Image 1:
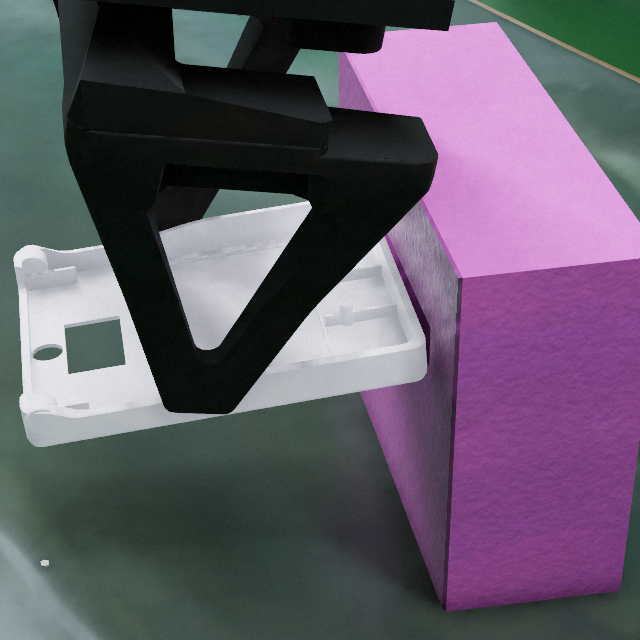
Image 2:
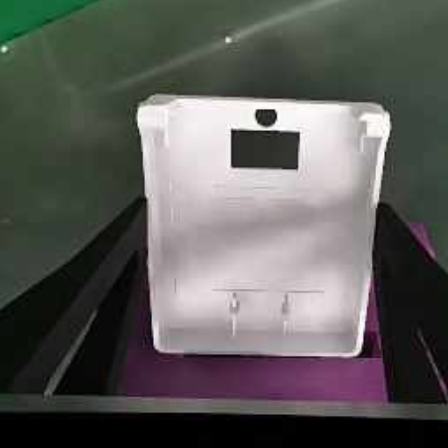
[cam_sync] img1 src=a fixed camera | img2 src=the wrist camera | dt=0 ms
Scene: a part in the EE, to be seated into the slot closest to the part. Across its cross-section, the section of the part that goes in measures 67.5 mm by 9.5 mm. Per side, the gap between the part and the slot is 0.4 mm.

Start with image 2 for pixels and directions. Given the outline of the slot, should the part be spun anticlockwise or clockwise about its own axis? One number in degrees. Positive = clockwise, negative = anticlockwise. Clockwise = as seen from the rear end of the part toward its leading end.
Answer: 0
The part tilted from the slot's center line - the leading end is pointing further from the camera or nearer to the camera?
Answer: nearer
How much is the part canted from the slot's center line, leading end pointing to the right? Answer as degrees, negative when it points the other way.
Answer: -1
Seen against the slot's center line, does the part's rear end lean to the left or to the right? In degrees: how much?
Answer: right, 1°
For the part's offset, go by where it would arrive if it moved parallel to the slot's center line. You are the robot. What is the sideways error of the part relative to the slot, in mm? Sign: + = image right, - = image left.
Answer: -6.9 mm
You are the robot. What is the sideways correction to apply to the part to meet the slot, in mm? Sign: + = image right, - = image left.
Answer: +6.9 mm
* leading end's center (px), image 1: [396, 279]
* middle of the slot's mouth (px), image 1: [393, 266]
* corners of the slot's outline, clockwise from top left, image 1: [362, 178], [430, 328], [429, 366], [362, 214]
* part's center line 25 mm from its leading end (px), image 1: [290, 297]
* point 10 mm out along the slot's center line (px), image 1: [352, 271]
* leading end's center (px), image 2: [259, 343]
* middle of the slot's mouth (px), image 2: [279, 343]
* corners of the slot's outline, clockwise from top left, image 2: [181, 329], [376, 330], [382, 358], [174, 357]
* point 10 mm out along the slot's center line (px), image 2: [279, 322]
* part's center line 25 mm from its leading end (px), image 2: [260, 284]
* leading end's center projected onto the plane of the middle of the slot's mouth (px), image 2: [259, 345]
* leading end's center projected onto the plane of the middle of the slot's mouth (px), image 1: [400, 278]
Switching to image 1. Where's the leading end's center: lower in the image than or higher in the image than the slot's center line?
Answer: lower
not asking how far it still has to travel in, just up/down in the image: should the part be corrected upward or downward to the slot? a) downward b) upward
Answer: b
